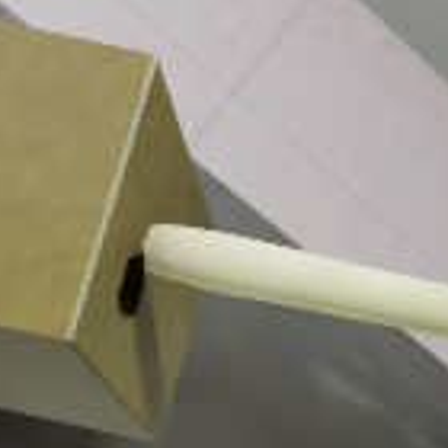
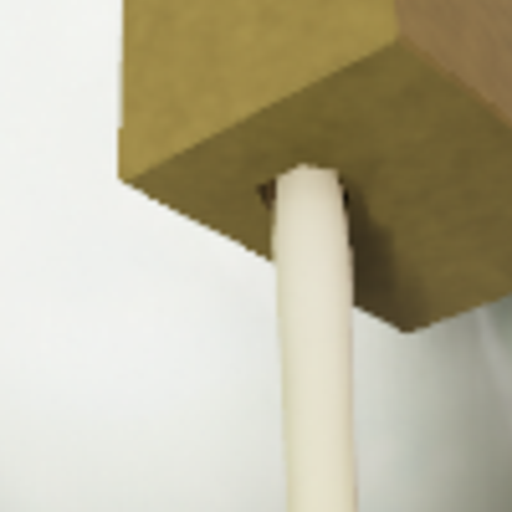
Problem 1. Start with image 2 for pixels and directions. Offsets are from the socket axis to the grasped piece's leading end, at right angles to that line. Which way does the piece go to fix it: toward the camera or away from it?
Away from the camera, 5.5 mm.
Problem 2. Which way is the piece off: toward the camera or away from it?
Toward the camera, 5.5 mm.
